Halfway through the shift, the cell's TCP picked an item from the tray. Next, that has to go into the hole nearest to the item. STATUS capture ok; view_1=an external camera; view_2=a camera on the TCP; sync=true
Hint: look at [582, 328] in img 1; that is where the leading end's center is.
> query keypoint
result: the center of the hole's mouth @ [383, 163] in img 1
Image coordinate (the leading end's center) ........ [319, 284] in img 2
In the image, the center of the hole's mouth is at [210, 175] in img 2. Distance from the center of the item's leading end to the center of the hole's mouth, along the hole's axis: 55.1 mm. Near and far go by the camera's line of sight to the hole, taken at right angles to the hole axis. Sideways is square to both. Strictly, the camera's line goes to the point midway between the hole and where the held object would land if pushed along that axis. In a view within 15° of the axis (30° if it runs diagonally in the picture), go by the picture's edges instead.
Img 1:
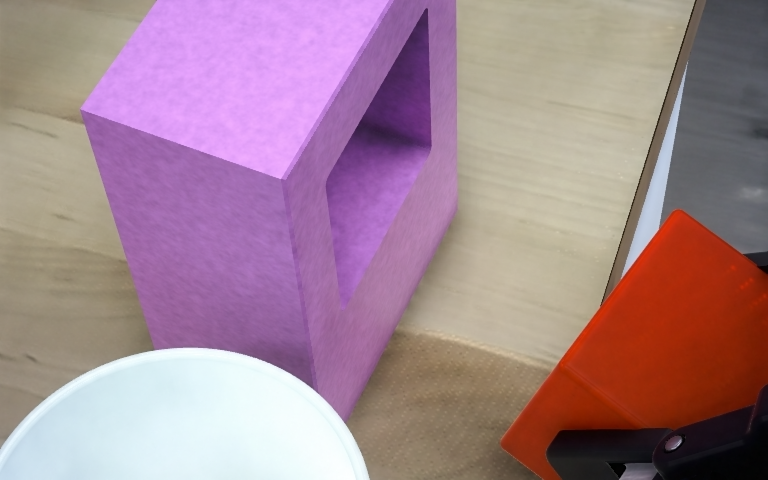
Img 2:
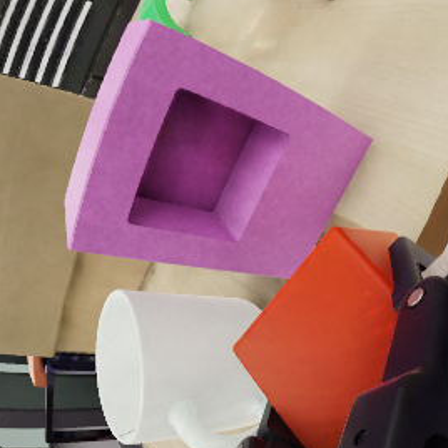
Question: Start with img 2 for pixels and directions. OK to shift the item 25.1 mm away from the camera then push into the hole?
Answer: No. That move goes the wrong way. Swing the item's rear end 4° up in the image and 18° toward the camera, pivoting on its leading end. Move the item 25.1 mm toward the camera. Then push it straight in.
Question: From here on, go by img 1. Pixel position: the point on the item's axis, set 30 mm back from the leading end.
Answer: [688, 405]
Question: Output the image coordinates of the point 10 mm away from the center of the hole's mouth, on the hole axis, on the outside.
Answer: [422, 176]
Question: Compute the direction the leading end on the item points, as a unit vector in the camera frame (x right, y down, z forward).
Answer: [-0.80, -0.59, 0.14]
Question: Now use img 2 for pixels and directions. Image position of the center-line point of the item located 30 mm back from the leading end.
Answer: [378, 352]
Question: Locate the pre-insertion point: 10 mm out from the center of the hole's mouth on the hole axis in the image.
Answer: [220, 185]
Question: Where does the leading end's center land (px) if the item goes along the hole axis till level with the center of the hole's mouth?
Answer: [245, 210]
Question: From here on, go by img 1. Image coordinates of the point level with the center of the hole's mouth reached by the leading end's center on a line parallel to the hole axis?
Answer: [369, 252]
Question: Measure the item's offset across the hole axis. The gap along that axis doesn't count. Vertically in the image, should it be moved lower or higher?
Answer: Higher
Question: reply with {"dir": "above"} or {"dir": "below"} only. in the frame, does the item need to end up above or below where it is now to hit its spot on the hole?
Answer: {"dir": "above"}
